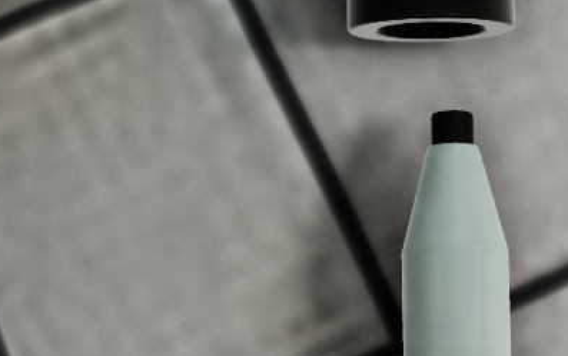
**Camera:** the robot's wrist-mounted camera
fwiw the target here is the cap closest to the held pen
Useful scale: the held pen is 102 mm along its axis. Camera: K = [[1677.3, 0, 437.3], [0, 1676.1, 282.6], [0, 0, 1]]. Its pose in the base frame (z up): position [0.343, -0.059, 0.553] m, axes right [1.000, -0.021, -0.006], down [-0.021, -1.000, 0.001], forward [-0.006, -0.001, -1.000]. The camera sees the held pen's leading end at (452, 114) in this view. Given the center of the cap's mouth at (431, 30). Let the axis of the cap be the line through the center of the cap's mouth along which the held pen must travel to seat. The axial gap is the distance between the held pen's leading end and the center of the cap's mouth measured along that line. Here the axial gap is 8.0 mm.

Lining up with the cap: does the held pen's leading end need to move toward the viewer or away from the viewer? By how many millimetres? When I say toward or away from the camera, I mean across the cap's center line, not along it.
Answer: Toward, 0.1 mm
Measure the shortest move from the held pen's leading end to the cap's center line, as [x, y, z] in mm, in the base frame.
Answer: [-1.8, 0.0, 0.1]
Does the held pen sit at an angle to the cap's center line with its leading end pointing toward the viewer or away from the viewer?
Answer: Away
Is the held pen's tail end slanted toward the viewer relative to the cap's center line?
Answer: Yes
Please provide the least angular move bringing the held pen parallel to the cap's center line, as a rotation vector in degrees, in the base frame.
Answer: [7, 0, 0]
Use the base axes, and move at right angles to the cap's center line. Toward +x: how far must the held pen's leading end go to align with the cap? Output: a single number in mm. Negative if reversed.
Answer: -1.8
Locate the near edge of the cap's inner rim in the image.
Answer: (430, 22)
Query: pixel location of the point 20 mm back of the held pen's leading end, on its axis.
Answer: (456, 324)
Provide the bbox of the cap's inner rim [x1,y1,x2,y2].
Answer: [377, 22, 484, 38]
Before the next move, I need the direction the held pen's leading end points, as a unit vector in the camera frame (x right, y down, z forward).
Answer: [-0.02, -0.99, 0.11]
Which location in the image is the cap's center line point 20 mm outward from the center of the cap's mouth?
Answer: (435, 241)
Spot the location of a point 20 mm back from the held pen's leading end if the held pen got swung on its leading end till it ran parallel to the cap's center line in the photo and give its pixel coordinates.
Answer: (456, 325)
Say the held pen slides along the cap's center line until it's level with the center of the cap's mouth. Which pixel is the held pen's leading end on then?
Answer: (450, 30)
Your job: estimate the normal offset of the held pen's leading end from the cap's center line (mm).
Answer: 1.8 mm
